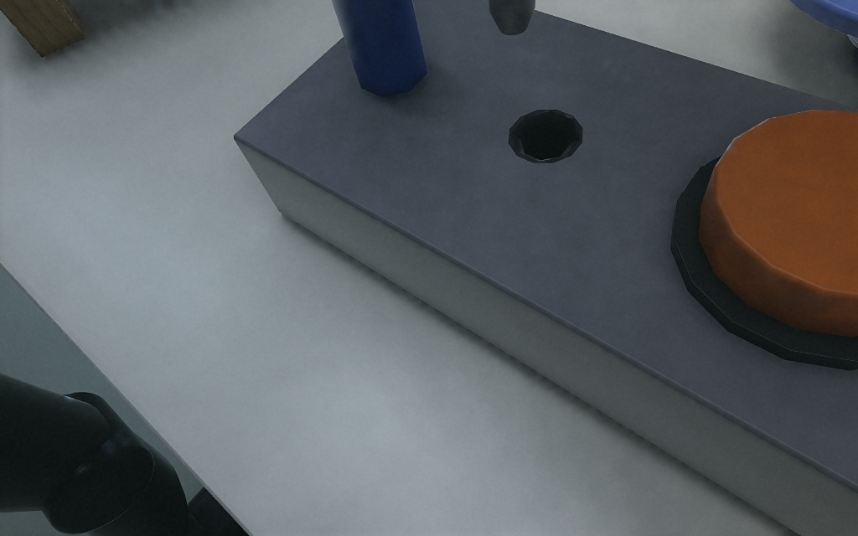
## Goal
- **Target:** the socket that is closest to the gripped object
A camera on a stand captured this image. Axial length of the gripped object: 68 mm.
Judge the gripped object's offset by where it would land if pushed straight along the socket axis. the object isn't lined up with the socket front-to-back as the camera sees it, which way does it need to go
forward, toward the camera

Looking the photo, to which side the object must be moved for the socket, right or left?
Right

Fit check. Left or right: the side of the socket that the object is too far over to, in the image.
Left

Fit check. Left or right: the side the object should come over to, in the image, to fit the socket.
Right

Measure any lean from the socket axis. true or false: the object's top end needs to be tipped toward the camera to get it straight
true

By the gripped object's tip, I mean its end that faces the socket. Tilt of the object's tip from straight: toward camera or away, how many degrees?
Toward, 7°

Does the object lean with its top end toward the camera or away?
away
